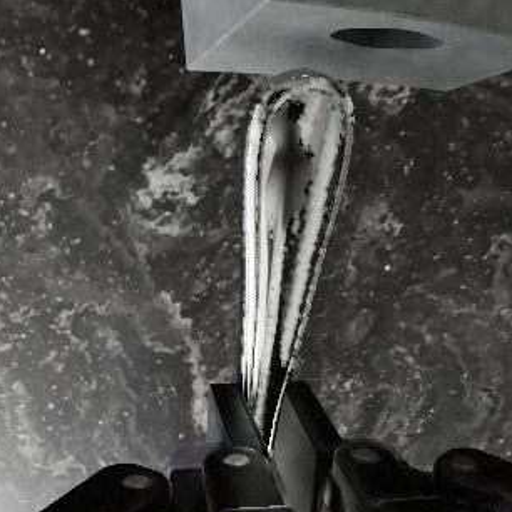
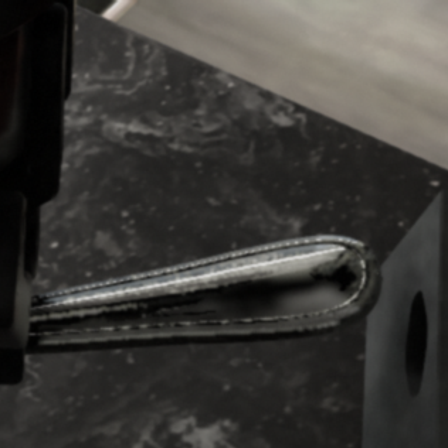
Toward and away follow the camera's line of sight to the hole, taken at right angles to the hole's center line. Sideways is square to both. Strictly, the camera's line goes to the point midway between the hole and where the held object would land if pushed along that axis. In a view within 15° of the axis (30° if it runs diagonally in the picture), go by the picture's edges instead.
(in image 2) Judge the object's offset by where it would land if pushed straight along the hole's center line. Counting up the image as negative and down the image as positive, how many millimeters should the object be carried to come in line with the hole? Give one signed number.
+12.0 mm

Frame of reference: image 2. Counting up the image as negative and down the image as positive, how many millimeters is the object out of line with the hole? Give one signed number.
-12.0 mm

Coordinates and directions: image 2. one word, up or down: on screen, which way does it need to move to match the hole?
down

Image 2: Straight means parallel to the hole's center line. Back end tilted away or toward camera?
away

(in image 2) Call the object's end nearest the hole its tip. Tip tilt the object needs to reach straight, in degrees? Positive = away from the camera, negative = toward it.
+27°

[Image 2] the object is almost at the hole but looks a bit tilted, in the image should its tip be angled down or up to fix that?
its tip should be angled down.

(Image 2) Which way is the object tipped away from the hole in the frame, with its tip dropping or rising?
rising

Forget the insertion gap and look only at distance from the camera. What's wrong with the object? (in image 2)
Too far from the camera.
